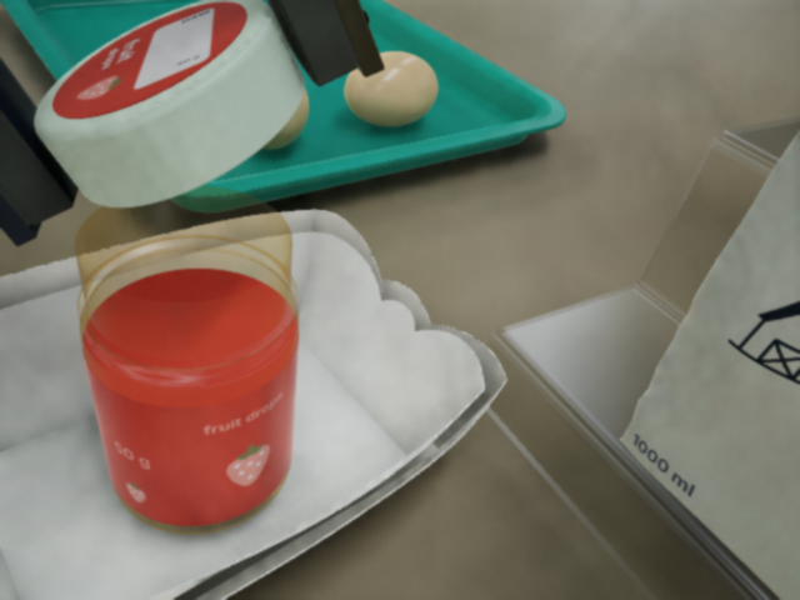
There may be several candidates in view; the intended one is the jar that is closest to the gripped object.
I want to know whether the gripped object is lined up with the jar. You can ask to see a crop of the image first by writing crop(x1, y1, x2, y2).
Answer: crop(0, 10, 420, 430)
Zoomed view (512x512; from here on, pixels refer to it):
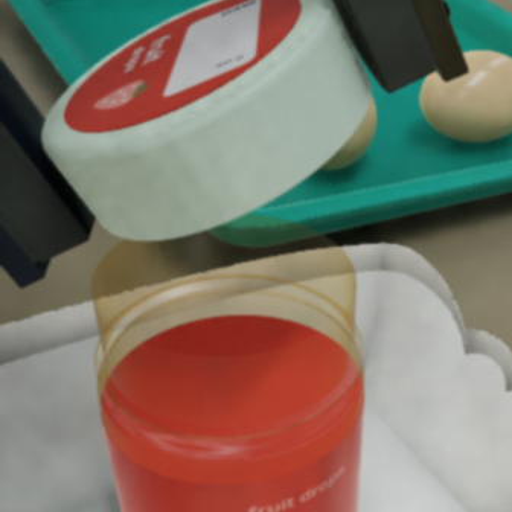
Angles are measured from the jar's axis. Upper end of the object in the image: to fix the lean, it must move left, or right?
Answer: right
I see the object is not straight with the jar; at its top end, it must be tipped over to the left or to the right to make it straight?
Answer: It must be tipped to the right.
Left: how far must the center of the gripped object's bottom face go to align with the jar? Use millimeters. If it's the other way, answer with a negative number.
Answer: 3.0
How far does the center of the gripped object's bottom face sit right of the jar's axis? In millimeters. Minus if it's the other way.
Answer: 3.0
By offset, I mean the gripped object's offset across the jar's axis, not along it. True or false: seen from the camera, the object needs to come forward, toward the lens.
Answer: True
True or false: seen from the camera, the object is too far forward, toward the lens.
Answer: False
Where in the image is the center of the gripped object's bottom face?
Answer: (235, 144)
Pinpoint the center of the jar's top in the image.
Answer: (228, 275)
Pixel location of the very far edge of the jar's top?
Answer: (224, 211)
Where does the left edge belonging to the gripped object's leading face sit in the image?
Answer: (100, 206)
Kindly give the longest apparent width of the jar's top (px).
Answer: 266
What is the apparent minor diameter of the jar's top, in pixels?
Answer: 144
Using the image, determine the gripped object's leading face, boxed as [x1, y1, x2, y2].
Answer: [100, 63, 372, 242]
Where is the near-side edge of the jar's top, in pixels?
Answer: (233, 356)
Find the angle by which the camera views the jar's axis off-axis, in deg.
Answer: 56
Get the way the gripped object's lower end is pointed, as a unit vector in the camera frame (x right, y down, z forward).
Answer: [0.32, 0.68, 0.67]
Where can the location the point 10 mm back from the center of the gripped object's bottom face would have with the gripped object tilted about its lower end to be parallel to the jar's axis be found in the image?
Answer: (231, 92)
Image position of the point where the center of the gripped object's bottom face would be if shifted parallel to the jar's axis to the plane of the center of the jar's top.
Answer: (241, 237)
